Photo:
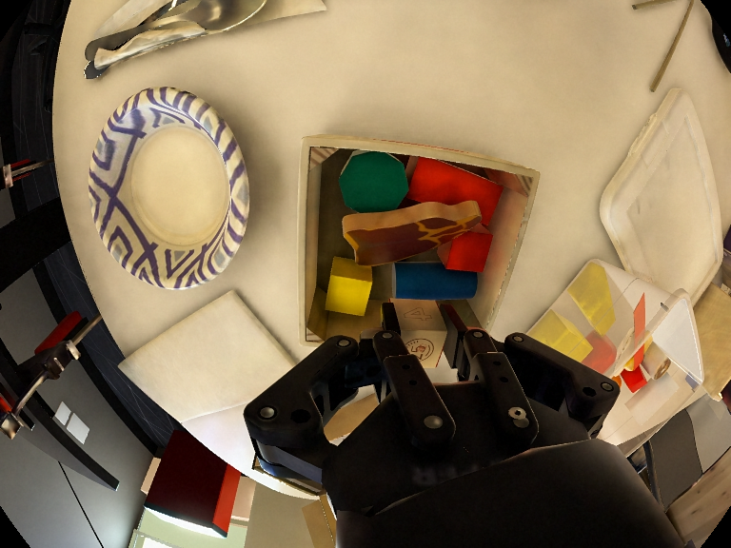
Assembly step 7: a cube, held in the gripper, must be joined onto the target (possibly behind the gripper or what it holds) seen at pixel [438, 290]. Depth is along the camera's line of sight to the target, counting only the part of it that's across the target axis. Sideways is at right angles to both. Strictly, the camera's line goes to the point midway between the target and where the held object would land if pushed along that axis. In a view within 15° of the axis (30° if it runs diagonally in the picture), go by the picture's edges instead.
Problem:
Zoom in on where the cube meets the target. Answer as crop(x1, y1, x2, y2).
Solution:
crop(300, 210, 550, 460)
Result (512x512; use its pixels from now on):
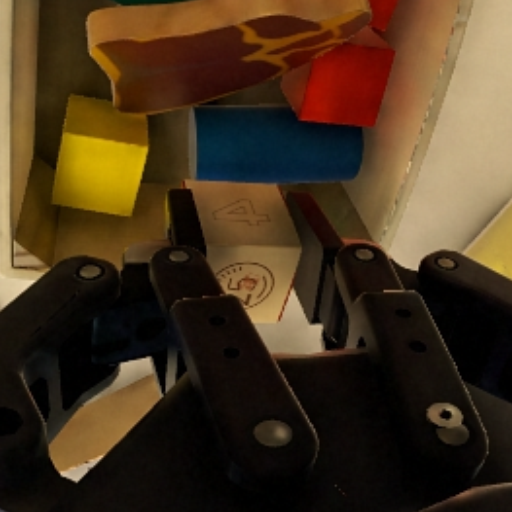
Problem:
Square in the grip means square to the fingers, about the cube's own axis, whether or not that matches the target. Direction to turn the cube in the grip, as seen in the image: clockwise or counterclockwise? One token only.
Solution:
counterclockwise
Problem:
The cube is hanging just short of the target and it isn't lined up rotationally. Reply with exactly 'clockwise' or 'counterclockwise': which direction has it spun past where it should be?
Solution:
clockwise
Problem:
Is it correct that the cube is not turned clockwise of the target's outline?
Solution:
No
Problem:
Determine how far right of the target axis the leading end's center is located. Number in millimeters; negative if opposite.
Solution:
-24.6
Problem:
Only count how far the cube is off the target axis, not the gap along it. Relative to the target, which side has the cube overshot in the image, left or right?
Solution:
Left
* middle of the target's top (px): (282, 165)
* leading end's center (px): (222, 220)
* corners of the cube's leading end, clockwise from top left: (181, 178), (278, 183), (258, 256), (168, 253)
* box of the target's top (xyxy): [195, 149, 365, 180]
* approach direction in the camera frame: [-0.02, -0.47, 0.88]
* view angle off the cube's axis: 38.9°
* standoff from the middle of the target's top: 29.6 mm
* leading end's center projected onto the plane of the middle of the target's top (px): (209, 169)
